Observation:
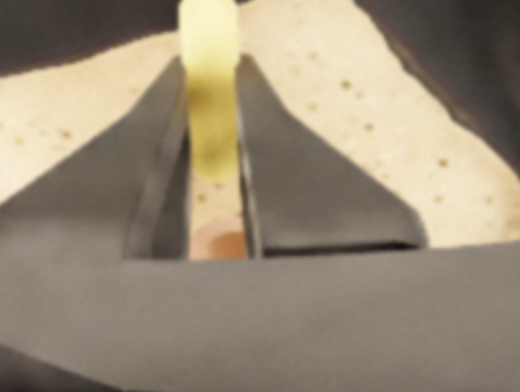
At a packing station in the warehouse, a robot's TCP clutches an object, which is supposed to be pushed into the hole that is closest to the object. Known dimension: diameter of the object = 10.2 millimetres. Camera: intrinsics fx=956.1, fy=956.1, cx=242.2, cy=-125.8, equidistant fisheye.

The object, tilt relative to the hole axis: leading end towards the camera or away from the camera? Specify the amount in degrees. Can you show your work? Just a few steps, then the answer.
Leading end at [217, 175]
30 mm back along its center line: [209, 38]
If it were straight, that would be at [209, 52]
The difference has a component of 15.8 px away from the camera
At about 3.21 px/mm, that's 15.8 / 3.21 = 4.9 mm
Its rear end leans asin(4.9 / 30) = 9° that way, so its leading end points towards the camera
Final answer: Towards, 9 deg

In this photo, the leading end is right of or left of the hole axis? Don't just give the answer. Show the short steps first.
Leading end at [217, 175], hole at [234, 252]
Gap along the axis ≈ 24.6 mm
Pushed straight in, it lands at [223, 258]
Its miss has a component of 11.3 px left
Scale that way ≈ 4.73 px/mm
Offset = 11.3 / 4.73 = 2.4 mm
Final answer: Left

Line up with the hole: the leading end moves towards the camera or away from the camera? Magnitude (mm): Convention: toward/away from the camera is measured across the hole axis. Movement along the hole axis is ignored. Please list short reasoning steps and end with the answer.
Leading end at [217, 175], hole at [234, 252]
Gap along the axis ≈ 24.6 mm
Pushed straight in, it lands at [223, 258]
Its miss has a component of 5.4 px towards the camera
Scale that way ≈ 3.43 px/mm
Offset = 5.4 / 3.43 = 1.6 mm
Final answer: Away, 1.6 mm
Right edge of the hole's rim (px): [263, 250]
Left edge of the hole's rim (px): [205, 253]
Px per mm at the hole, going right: 4.7
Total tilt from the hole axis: 9 deg
